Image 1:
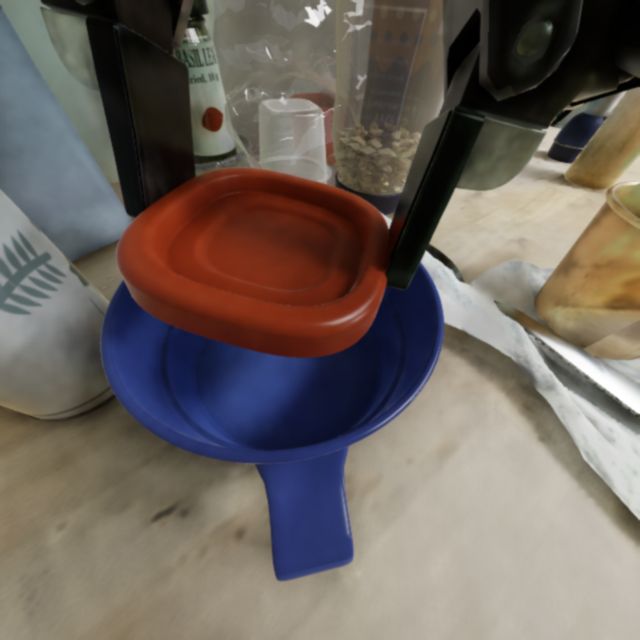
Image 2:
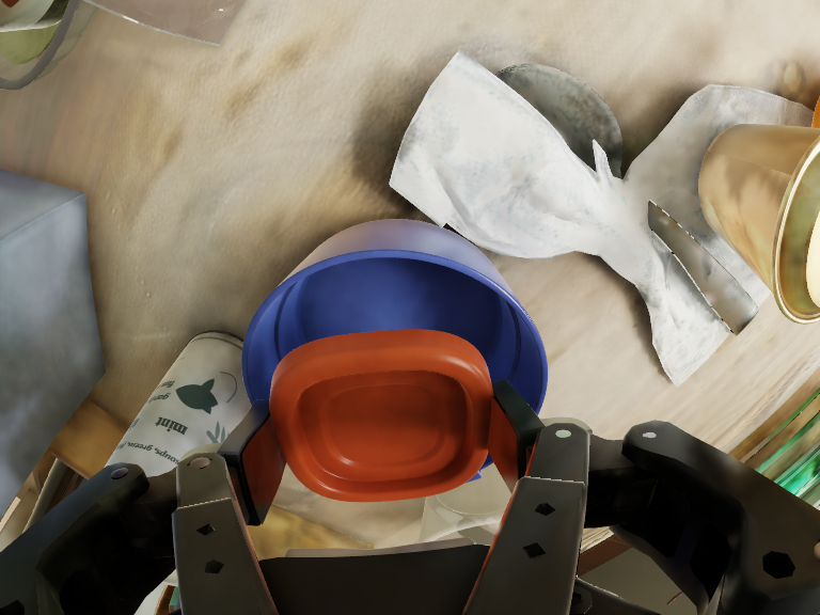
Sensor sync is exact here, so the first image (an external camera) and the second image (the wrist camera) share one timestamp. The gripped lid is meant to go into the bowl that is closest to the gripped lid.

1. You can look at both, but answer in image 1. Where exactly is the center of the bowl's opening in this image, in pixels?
(282, 282)
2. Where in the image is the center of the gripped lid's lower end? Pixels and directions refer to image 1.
(274, 252)
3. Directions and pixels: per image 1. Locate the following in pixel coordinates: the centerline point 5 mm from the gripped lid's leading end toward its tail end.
(274, 238)
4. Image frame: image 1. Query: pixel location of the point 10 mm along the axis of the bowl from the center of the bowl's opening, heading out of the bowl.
(280, 258)
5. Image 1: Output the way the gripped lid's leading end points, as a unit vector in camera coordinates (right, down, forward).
[-0.14, 0.60, 0.79]
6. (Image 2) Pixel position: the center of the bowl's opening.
(392, 398)
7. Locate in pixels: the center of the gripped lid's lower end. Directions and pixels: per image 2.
(384, 420)
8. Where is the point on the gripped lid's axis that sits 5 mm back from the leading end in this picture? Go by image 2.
(384, 432)
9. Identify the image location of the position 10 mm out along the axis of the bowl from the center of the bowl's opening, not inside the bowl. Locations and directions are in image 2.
(390, 419)
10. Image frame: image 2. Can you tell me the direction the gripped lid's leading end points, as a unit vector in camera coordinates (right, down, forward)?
[-0.08, -0.49, 0.87]
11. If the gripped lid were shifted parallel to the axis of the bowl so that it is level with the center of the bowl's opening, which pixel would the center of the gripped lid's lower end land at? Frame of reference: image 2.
(386, 396)
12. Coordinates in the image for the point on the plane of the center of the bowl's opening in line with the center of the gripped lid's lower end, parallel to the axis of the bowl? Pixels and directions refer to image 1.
(278, 280)
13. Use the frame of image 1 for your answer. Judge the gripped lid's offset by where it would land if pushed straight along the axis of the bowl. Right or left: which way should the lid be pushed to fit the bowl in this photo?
It should be pushed to the right.
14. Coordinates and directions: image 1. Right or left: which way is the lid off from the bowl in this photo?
It's off to the left.
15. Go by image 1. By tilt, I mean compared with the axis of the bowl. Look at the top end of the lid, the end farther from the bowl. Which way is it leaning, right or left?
Right
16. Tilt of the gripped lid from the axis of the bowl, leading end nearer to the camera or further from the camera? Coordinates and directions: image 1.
Further
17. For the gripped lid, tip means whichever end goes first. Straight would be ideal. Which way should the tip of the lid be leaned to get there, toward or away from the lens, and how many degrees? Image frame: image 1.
Toward the lens, 2°
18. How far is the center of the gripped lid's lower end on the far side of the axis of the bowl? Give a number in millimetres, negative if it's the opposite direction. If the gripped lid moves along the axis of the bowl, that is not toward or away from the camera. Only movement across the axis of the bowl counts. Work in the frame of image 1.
+1
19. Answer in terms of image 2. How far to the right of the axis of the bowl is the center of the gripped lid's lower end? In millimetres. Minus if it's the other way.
-2
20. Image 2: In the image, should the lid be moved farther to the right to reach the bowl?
Yes
